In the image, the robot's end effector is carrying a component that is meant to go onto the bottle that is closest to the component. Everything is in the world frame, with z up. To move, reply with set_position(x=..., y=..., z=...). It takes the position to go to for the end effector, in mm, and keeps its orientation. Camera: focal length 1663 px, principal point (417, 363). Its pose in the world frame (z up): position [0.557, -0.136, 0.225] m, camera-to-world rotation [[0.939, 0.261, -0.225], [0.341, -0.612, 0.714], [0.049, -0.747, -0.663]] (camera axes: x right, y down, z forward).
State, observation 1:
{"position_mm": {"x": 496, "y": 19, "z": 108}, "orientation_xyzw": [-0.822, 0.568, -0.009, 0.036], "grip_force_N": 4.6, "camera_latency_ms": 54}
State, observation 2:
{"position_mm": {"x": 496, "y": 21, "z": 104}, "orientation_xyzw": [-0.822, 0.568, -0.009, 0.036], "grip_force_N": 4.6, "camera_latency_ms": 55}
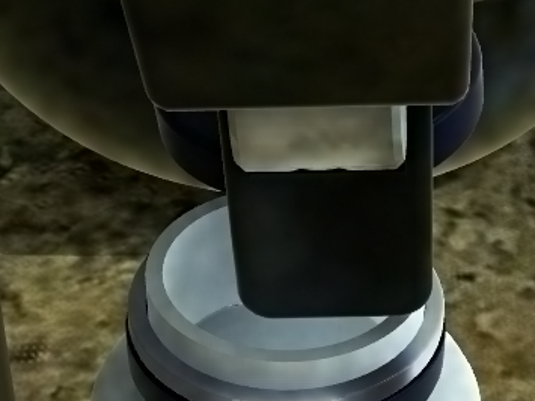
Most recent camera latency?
55 ms
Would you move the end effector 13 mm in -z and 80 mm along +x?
set_position(x=576, y=21, z=91)
